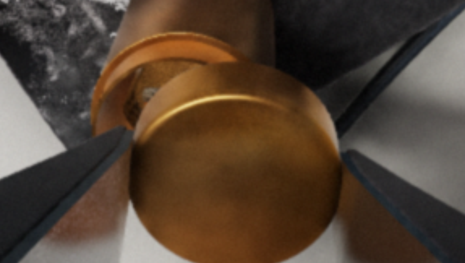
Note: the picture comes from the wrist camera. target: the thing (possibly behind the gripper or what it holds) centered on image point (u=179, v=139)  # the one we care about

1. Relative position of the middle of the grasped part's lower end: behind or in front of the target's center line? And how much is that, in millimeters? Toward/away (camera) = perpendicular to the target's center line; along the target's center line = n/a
in front, 2.8 mm
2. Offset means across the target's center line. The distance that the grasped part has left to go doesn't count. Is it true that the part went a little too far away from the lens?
No
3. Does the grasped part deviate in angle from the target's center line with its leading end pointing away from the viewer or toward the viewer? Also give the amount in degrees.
toward, 4.4 degrees
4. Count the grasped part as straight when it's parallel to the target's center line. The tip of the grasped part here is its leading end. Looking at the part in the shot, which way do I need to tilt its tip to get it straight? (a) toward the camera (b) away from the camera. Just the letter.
b
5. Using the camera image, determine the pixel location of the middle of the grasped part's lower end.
[234, 151]
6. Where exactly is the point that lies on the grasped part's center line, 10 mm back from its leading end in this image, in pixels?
[234, 186]
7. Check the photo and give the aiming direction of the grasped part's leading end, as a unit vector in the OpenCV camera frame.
[0.06, -0.43, 0.90]
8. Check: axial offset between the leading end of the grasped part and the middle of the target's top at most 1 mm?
no
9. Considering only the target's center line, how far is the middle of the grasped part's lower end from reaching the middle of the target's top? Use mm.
7.1 mm
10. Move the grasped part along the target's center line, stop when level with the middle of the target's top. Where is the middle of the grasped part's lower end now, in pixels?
[236, 131]
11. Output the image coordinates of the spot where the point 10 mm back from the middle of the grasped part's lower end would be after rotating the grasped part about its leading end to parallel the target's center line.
[233, 182]
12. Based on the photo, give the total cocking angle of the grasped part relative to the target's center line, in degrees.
4.7 degrees
